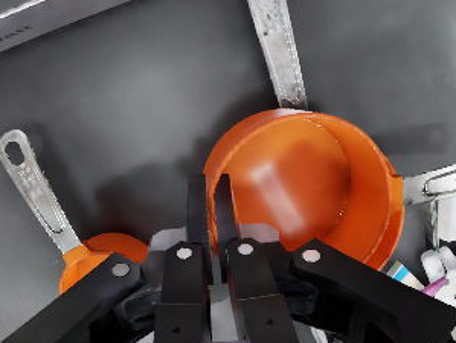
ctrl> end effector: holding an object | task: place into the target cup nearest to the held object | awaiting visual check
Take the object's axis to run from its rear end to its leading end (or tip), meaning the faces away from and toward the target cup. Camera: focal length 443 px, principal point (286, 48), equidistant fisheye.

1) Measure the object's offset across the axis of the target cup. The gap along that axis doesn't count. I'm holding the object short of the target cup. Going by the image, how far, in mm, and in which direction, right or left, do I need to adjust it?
20.5 mm, right

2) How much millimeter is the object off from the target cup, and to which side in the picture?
20.5 mm to the left

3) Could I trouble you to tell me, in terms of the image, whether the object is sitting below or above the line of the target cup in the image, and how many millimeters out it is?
Above, 19.8 mm

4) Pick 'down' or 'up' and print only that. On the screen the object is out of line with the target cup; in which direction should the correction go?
down

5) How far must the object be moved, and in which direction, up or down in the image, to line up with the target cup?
19.8 mm down

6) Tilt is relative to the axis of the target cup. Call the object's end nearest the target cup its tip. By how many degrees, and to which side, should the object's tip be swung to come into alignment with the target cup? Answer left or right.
3 degrees, right

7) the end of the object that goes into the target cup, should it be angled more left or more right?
right

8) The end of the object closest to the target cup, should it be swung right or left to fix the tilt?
It should be swung right.
